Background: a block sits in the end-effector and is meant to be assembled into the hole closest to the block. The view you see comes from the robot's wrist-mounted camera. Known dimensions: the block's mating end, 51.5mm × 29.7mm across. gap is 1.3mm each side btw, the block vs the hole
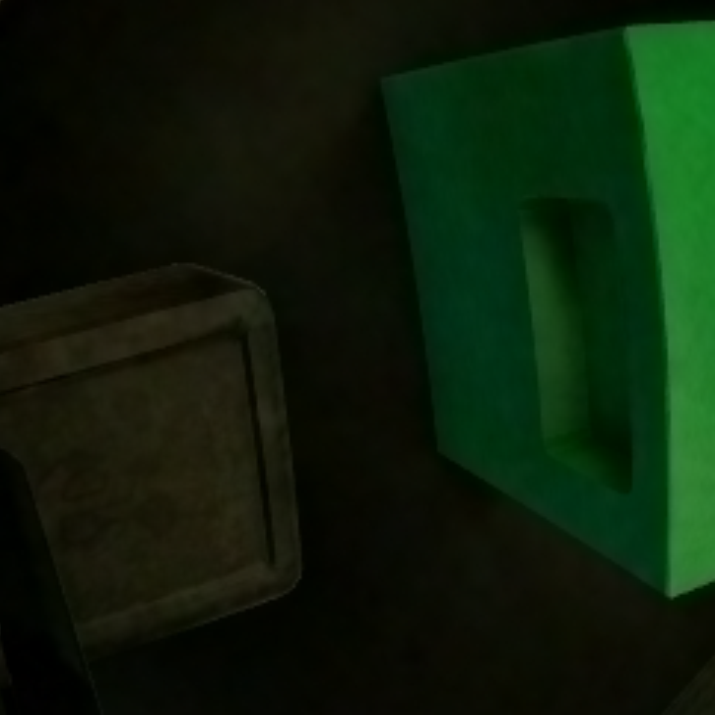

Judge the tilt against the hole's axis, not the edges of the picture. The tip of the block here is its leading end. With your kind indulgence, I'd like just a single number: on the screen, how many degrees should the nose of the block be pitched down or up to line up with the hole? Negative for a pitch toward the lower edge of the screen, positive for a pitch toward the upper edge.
-2°
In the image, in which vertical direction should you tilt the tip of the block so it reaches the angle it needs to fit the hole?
Down
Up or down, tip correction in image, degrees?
Down 2°
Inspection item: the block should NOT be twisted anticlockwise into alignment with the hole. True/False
False
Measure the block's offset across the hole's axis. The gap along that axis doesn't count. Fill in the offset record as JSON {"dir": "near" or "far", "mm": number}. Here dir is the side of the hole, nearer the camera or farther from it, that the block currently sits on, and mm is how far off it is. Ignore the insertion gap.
{"dir": "near", "mm": 6}
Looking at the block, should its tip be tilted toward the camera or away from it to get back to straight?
toward
